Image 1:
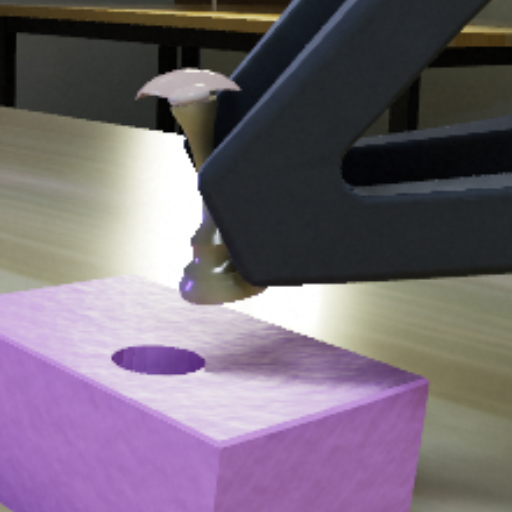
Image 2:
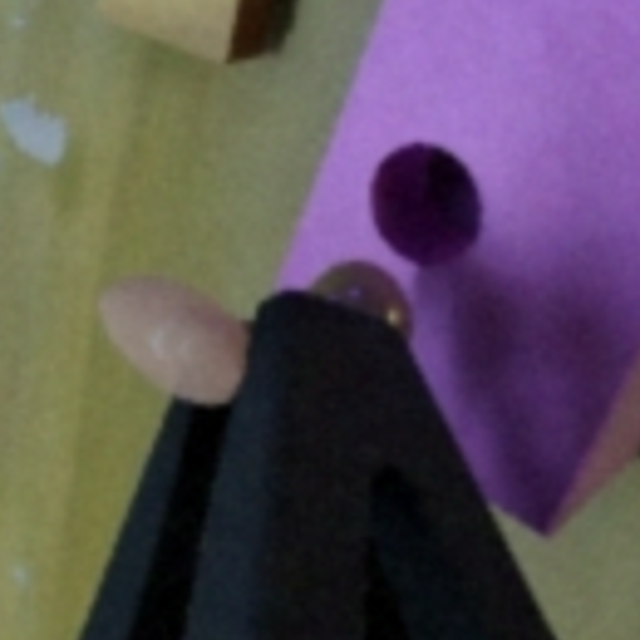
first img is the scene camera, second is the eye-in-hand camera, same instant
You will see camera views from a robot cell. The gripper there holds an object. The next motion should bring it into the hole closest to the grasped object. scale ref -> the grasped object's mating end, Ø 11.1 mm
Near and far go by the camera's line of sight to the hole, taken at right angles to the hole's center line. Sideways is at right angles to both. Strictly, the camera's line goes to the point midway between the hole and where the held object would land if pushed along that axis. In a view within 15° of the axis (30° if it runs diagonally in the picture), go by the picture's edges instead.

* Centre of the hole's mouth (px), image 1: [158, 359]
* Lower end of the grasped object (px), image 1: [227, 290]
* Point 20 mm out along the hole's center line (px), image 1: [168, 200]
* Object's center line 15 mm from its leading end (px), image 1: [206, 166]
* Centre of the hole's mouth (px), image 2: [424, 205]
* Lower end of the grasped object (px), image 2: [363, 323]
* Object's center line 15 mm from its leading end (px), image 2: [253, 334]
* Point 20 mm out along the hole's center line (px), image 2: [310, 255]
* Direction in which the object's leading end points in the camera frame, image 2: [0.59, 0.03, 0.81]
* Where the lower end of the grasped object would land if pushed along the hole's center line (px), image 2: [419, 293]
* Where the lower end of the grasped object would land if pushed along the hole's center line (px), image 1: [220, 374]
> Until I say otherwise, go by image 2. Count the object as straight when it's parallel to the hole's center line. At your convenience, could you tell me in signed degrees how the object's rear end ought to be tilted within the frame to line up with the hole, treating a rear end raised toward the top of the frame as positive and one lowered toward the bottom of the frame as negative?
-13°
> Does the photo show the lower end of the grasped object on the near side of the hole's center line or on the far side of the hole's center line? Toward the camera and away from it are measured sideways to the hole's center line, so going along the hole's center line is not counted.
Far side
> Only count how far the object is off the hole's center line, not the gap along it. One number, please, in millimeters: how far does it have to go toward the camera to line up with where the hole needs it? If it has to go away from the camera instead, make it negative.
+5 mm
